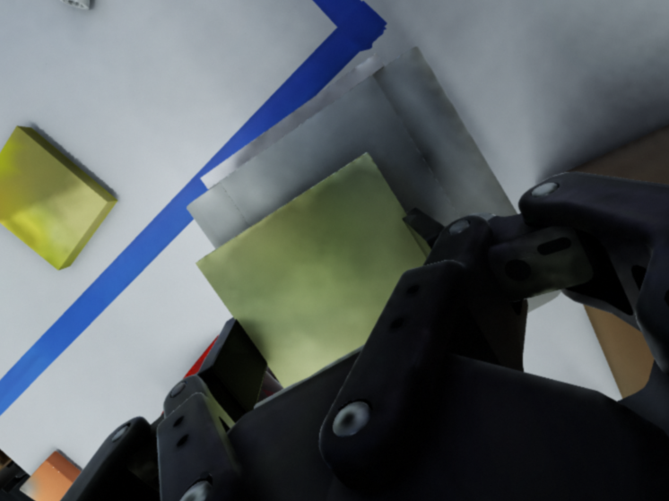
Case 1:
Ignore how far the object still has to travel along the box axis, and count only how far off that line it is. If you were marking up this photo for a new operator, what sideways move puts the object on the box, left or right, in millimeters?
Right, 12.1 mm

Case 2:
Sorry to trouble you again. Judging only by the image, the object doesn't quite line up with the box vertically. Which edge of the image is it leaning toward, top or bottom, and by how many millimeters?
Bottom, 15.8 mm

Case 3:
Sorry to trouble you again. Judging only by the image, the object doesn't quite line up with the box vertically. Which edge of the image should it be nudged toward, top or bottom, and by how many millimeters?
Top, 15.8 mm

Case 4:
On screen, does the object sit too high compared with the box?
No
